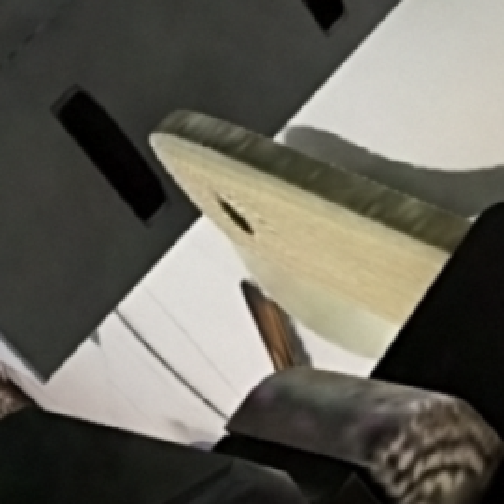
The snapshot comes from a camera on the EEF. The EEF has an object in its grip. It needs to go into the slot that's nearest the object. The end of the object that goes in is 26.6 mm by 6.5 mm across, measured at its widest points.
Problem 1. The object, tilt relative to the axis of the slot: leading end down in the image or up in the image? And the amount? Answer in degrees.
5 degrees up
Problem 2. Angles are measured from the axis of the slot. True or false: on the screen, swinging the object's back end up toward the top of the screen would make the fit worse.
False
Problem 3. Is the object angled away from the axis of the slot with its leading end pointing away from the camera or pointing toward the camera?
away
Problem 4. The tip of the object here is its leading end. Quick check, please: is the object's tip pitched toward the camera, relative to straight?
No
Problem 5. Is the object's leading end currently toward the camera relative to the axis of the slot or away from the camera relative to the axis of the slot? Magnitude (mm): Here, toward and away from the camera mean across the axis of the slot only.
2.7 mm toward
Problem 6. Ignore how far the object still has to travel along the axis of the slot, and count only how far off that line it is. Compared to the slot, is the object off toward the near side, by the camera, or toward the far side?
Toward the near side, 2.7 mm.
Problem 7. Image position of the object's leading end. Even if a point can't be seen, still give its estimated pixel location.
[186, 167]
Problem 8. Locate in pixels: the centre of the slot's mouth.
[115, 155]
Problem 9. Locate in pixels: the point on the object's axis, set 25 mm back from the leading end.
[260, 197]
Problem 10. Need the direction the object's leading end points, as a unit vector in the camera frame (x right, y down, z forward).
[-0.44, -0.25, 0.86]
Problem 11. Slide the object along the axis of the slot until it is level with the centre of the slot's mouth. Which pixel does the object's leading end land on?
[102, 151]
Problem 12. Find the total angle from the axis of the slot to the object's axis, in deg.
6
